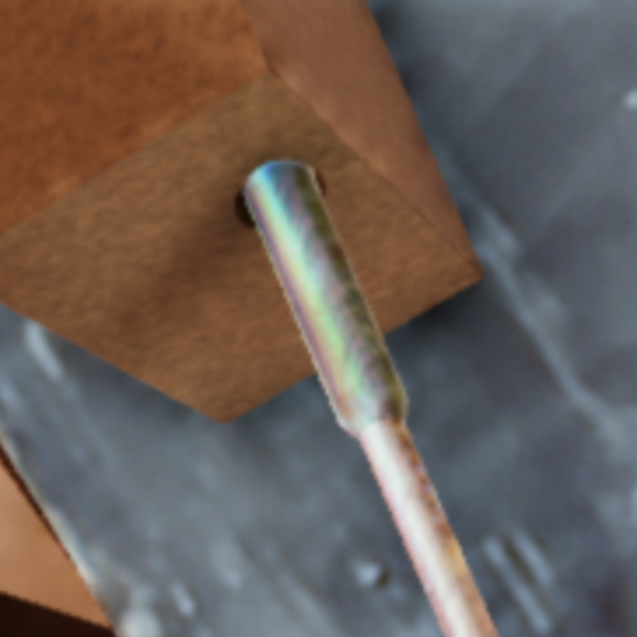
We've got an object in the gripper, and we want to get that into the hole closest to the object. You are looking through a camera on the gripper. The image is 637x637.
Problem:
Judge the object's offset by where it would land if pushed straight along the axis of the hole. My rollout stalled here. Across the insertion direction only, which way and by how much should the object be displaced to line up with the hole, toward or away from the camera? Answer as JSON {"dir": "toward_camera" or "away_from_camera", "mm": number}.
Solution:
{"dir": "away_from_camera", "mm": 6.9}
